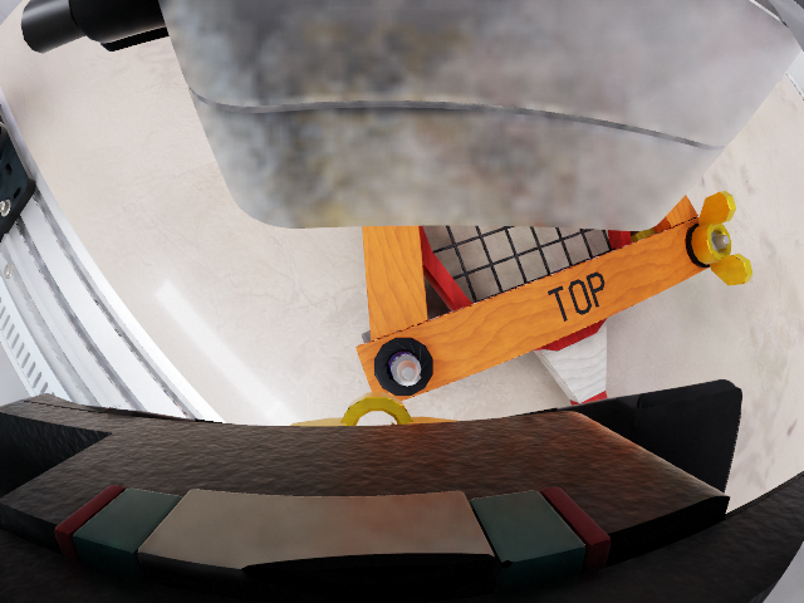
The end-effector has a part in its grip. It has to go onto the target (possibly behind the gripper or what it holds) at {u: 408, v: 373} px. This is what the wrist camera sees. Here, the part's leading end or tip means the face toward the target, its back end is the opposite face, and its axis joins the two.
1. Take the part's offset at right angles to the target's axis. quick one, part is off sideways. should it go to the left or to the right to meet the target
to the right
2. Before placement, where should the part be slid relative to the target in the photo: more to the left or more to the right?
It should be slid more to the right.
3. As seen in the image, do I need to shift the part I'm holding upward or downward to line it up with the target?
upward
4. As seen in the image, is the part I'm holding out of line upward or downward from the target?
downward
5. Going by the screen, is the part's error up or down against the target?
The error is down on the screen.
